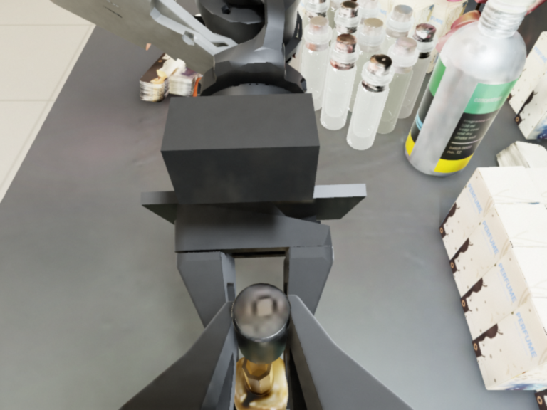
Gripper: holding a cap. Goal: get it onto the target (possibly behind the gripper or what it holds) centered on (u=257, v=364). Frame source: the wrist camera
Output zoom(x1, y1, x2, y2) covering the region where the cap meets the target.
zoom(170, 290, 290, 410)
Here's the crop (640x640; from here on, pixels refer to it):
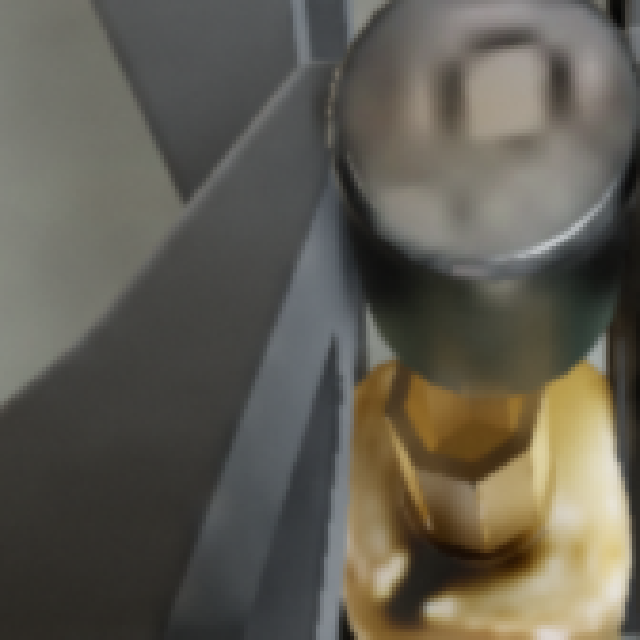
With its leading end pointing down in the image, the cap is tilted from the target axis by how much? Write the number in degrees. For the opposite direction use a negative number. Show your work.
Leading end at [492, 264]
20 mm back along its center line: [490, 167]
If it were straight, that would be at [483, 145]
The difference has a component of 21.4 px down in the image
At about 18.63 px/mm, that's 21.4 / 18.63 = 1.1 mm
Its upper end leans asin(1.1 / 20) = 3° that way, so its leading end points up in the image
Answer: -3
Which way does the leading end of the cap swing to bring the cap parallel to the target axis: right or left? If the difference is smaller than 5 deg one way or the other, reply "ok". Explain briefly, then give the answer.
Leading end at [492, 264]
20 mm back along its center line: [490, 167]
If it were straight, that would be at [483, 145]
The difference has a component of 7.6 px right
At about 19.08 px/mm, that's 7.6 / 19.08 = 0.4 mm
Its upper end leans asin(0.4 / 20) = 1° that way, so its leading end points left
Answer: ok
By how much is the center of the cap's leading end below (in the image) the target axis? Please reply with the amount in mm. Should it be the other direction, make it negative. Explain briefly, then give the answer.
Leading end at [492, 264], target at [464, 397]
Gap along the axis ≈ 33.3 mm
Pushed straight on, it lands at [503, 404]
Its miss has a component of 7.1 px down in the image
Scale that way ≈ 14.22 px/mm
Offset = 7.1 / 14.22 = 0.5 mm
Answer: 0.5
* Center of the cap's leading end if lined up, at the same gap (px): [445, 255]
